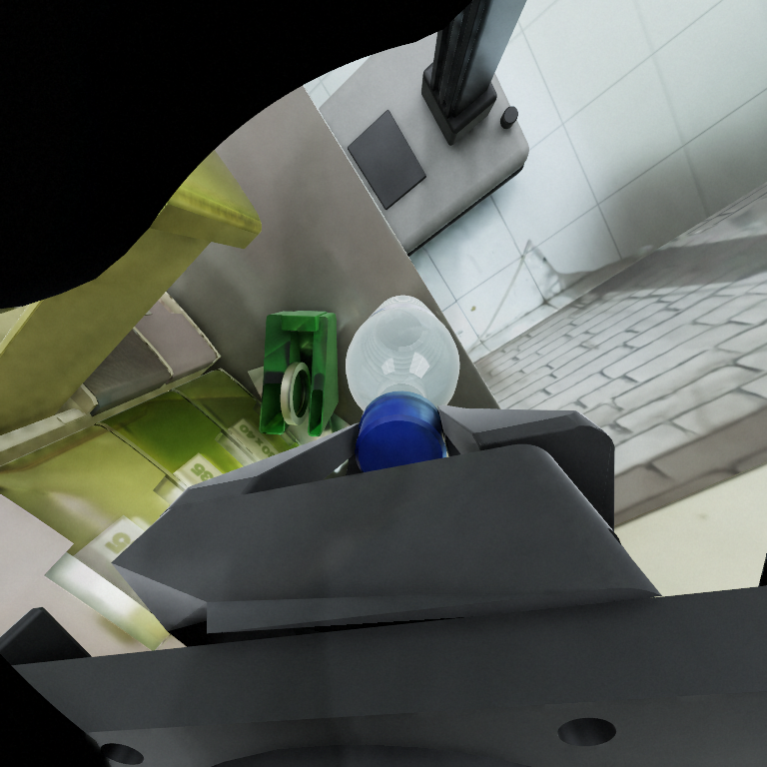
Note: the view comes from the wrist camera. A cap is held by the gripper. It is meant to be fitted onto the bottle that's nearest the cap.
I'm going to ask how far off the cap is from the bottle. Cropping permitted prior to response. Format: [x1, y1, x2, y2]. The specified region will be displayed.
[330, 340, 470, 480]
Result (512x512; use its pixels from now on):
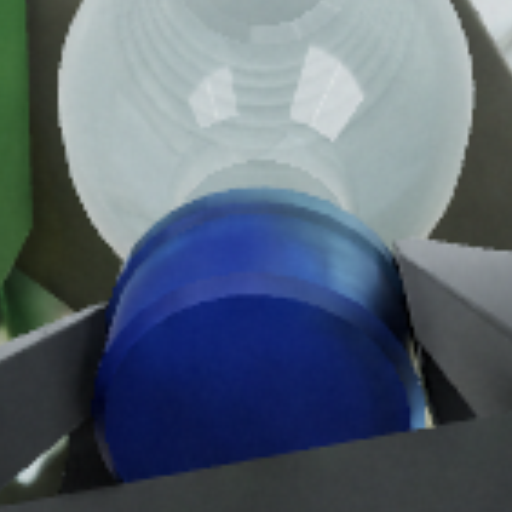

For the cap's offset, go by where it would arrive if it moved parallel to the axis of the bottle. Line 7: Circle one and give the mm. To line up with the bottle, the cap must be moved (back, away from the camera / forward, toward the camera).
Back, away from the camera, 3.1 mm

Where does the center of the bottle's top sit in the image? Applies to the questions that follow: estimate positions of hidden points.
[261, 245]

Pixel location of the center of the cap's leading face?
[260, 326]

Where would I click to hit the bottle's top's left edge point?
[170, 243]

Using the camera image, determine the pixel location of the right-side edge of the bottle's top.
[352, 246]

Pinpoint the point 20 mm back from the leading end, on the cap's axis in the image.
[256, 430]

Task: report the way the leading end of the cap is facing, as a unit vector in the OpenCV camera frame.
[0.08, -0.37, 0.93]

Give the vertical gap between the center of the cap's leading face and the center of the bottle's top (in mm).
30.1 mm

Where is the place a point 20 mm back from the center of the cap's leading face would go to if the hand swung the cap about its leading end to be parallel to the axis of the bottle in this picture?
[259, 424]

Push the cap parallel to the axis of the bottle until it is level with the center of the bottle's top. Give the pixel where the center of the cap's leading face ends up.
[261, 225]
